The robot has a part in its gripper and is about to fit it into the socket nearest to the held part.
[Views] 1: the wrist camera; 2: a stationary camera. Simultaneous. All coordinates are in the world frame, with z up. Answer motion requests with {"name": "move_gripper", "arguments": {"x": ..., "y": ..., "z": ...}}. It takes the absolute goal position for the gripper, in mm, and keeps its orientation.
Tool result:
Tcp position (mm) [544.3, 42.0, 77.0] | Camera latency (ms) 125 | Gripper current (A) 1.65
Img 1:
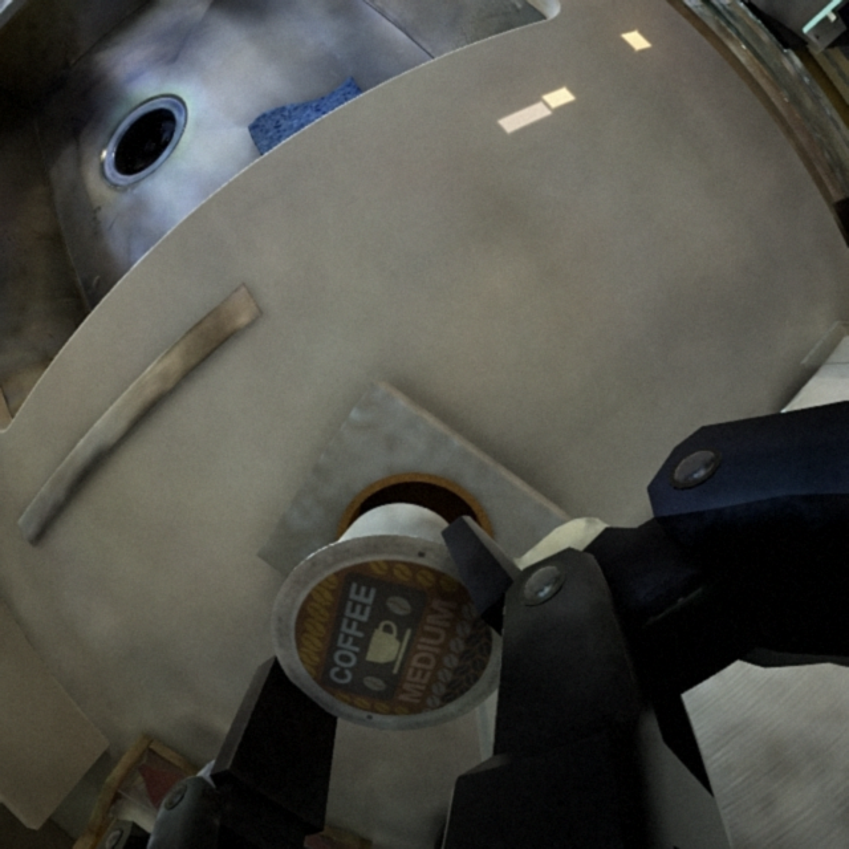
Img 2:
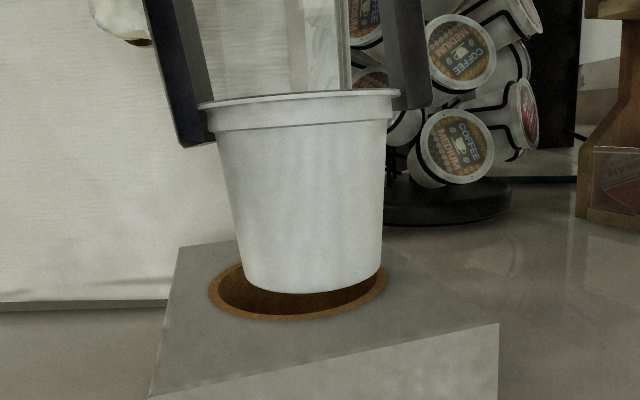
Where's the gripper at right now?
[544.3, 42.0, 77.0]
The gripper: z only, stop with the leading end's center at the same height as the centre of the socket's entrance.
{"name": "move_gripper", "arguments": {"x": 544.3, "y": 42.0, "z": 74.0}}
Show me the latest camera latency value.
125 ms
